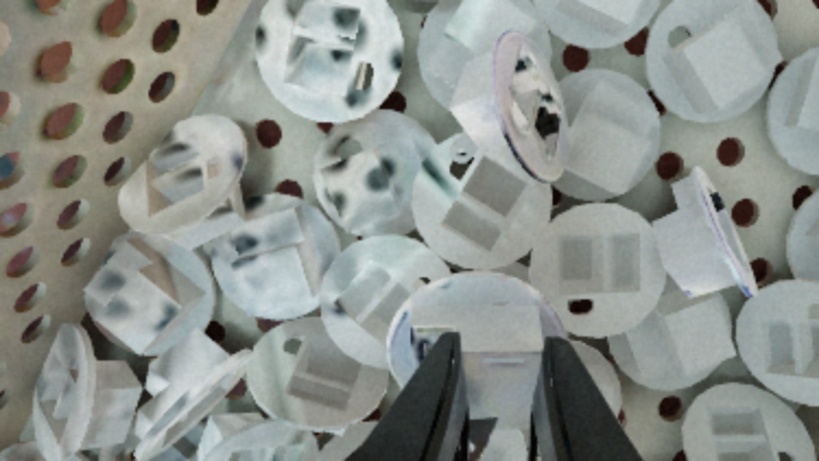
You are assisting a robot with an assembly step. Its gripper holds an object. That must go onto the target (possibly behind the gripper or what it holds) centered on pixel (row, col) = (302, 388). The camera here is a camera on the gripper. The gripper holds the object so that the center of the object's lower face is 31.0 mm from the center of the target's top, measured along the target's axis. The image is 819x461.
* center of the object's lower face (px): (476, 344)
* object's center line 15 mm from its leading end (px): (477, 397)
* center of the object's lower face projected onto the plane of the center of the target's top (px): (472, 300)
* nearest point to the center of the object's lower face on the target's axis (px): (369, 346)
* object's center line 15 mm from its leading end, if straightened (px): (478, 375)

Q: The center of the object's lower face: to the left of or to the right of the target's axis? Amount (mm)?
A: right, 19.9 mm

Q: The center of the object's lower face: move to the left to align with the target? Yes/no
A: yes

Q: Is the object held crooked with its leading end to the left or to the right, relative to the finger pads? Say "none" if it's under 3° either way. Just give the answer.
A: left

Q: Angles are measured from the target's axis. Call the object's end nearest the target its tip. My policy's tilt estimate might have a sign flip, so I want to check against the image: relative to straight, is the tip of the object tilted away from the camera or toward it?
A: The tip is tilted toward the camera.

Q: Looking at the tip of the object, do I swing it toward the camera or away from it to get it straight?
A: Away

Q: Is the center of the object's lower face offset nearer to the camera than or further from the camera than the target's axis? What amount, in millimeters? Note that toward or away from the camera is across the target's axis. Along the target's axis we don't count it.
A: nearer, 4.1 mm

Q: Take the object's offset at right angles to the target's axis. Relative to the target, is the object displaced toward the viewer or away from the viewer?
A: Toward the viewer
